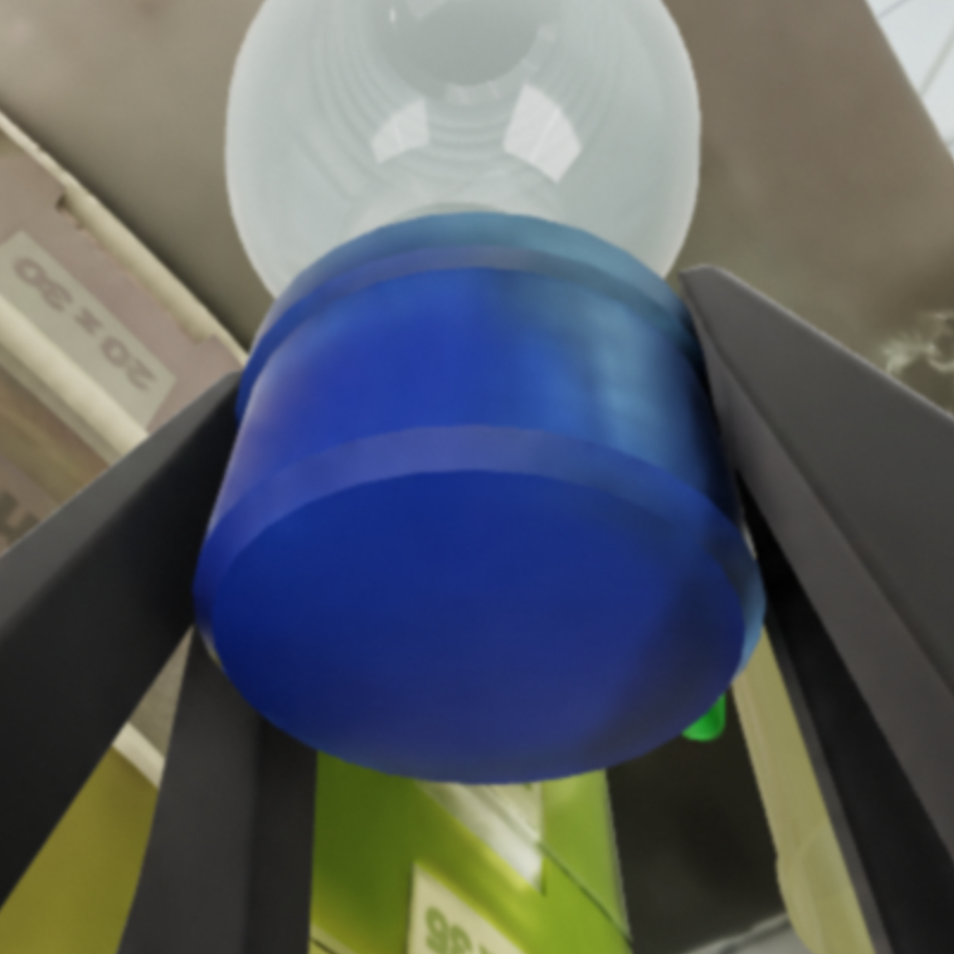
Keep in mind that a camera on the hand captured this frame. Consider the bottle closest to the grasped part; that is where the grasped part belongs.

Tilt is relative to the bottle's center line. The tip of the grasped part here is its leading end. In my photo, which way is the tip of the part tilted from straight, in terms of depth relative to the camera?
Toward the camera
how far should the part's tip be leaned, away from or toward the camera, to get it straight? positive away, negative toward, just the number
+12°
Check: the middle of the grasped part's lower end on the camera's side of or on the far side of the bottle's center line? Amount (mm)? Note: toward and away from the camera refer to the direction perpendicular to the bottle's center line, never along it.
camera's side, 5.1 mm
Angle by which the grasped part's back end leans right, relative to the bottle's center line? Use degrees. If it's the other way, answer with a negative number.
-1
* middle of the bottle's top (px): (457, 316)
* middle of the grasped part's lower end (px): (477, 408)
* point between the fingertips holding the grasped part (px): (482, 377)
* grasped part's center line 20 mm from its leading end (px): (475, 652)
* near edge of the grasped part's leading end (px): (479, 211)
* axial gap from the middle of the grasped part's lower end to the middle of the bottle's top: 26.5 mm
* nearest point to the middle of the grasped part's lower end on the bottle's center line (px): (454, 463)
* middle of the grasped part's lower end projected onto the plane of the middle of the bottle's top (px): (475, 273)
